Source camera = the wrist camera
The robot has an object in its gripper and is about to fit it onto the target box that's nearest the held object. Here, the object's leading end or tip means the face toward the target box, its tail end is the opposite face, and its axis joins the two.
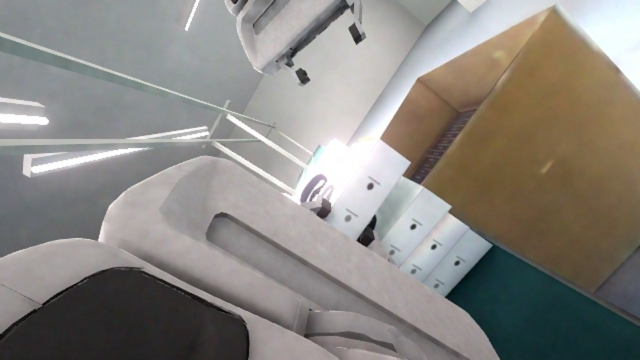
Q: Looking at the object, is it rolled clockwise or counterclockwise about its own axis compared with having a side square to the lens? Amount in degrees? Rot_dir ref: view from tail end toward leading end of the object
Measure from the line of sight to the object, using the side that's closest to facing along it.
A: Clockwise, 10.8 degrees

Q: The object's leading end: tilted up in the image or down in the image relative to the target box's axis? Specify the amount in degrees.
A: Down, 0.9 degrees

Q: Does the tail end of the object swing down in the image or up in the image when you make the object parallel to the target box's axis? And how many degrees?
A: Down, 0.9 degrees

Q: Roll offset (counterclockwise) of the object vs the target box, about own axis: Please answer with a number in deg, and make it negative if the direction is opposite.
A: 7.1

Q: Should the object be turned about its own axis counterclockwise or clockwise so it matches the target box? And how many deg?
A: Clockwise, 7.1 degrees
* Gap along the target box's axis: 28 mm
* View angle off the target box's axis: 64.0 degrees
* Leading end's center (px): [344, 225]
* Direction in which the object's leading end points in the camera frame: [0.82, 0.55, 0.15]

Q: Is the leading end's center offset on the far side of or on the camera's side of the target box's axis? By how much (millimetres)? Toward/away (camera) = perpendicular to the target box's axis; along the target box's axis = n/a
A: Can't tell exactly from this view: somewhere between 24 mm to the camera's side and 13 mm to the camera's side. I'd look again from closer, or from another side.
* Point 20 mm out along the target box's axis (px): [345, 225]
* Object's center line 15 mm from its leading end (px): [332, 218]
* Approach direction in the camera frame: [0.83, 0.53, 0.15]
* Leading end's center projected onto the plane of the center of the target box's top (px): [365, 238]
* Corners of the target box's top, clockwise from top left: [390, 169], [424, 186], [321, 313], [319, 263]
